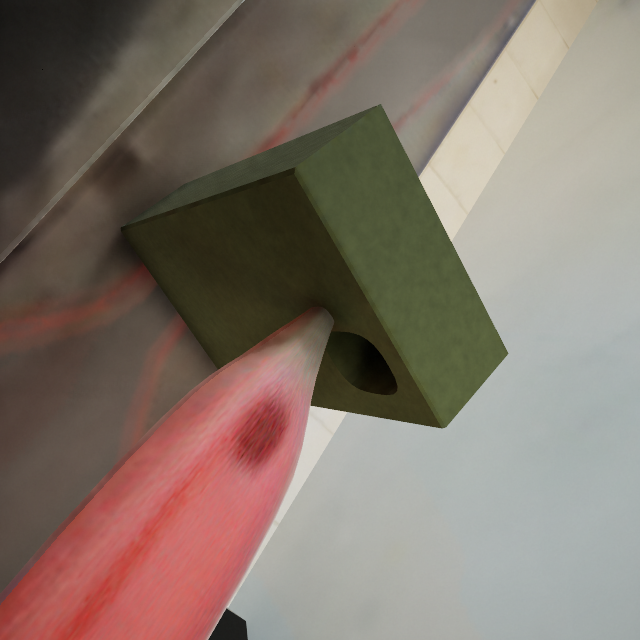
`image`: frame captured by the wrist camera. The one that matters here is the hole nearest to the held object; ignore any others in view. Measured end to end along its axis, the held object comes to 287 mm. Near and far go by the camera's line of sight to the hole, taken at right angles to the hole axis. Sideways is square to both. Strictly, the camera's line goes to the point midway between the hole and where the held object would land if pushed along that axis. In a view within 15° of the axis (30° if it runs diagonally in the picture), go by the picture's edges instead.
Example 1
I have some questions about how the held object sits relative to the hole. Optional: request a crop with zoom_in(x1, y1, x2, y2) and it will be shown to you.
zoom_in(110, 120, 460, 470)
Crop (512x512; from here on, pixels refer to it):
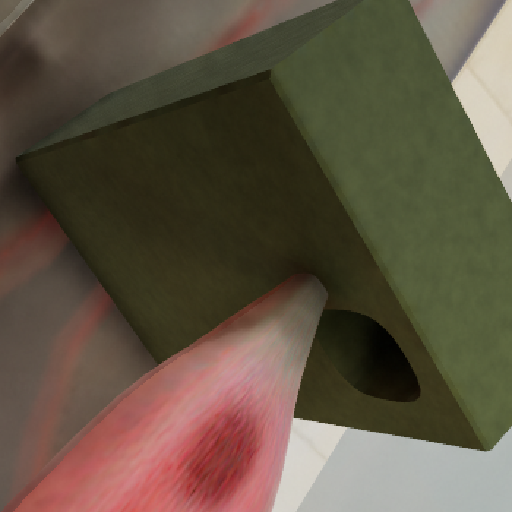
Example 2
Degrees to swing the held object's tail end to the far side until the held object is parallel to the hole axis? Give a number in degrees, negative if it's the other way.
6
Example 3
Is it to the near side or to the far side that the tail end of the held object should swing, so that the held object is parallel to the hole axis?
Far side
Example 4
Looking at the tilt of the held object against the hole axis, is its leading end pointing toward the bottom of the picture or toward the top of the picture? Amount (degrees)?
Up, 8°
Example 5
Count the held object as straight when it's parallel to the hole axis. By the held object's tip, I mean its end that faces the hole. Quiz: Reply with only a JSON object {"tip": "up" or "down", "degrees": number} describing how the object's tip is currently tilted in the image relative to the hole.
{"tip": "up", "degrees": 8}
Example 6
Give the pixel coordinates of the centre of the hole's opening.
(364, 356)
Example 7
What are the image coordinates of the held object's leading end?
(309, 286)
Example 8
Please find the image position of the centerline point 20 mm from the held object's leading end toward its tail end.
(205, 419)
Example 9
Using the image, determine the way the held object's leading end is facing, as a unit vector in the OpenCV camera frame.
[0.51, -0.66, 0.55]
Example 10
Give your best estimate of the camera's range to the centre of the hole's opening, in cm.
11.3 cm
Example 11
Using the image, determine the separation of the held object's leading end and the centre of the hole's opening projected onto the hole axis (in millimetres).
0.5 mm
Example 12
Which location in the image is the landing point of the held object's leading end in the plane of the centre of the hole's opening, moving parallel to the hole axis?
(312, 283)
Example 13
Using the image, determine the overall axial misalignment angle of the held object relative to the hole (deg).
10°
